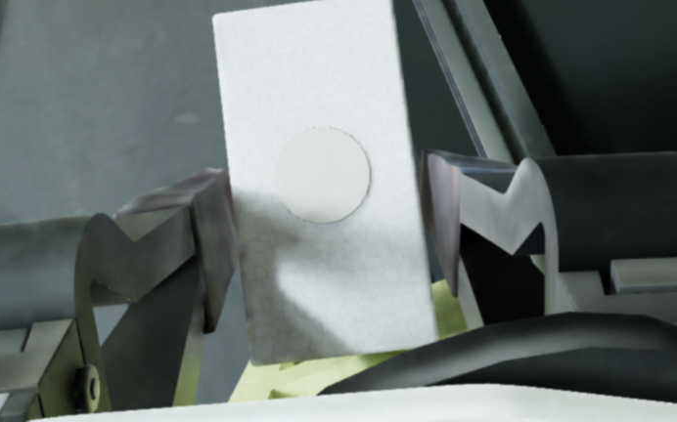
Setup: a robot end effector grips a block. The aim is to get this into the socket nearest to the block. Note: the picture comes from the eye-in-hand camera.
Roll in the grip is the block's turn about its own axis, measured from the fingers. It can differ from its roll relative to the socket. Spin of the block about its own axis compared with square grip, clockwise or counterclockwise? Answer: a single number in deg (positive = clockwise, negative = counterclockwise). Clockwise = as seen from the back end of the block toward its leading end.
2
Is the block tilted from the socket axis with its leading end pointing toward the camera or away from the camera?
Toward
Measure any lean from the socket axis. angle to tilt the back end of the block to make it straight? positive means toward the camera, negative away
+3°
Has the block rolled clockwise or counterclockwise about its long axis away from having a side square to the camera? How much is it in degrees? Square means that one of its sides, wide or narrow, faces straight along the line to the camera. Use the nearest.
Clockwise, 3°
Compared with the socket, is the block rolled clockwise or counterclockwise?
Counterclockwise
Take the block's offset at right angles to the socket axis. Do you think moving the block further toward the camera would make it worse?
Yes
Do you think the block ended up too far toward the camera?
Yes
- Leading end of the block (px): (346, 347)
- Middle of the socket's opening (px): (348, 375)
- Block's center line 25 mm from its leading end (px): (331, 223)
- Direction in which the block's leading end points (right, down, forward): [0.12, 0.99, -0.11]
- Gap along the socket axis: 6.0 mm
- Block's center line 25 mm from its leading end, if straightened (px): (300, 231)
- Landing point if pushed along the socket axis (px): (357, 375)
